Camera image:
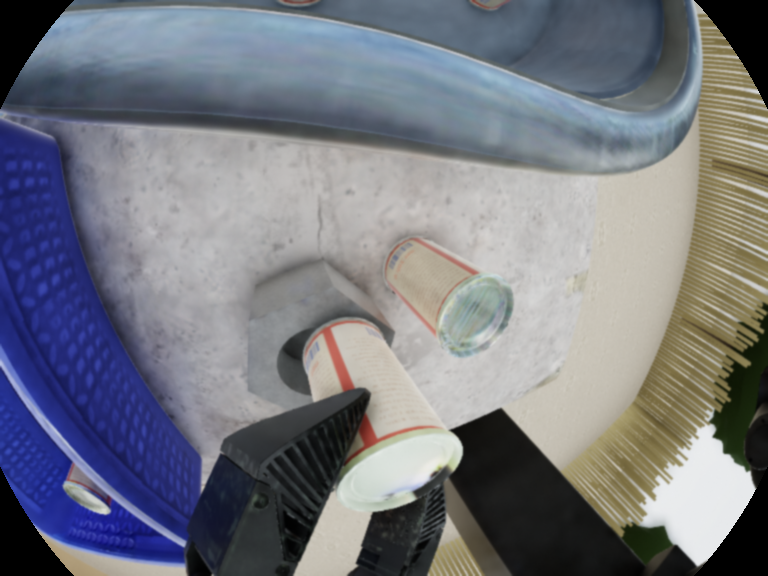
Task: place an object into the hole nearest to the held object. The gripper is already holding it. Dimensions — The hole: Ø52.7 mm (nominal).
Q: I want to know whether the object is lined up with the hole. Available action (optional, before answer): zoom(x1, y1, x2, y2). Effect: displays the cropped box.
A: zoom(190, 280, 470, 560)
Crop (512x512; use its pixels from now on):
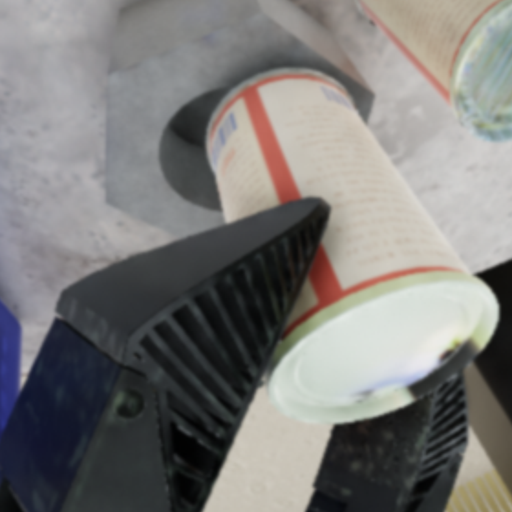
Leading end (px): [283, 137]
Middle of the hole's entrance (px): [237, 153]
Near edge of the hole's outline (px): [215, 88]
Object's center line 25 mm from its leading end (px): [304, 184]
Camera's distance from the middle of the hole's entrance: 18.1 cm
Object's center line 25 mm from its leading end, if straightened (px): [303, 186]
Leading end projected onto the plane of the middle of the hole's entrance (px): [280, 129]
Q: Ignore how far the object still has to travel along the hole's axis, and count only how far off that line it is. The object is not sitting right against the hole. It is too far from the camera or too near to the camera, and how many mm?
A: Too near to the camera, by 4.4 mm.
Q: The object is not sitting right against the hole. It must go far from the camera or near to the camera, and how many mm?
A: Far from the camera, by 4.4 mm.
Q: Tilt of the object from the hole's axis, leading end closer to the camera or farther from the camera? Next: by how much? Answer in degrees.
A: 1° farther
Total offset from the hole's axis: 16.9 mm
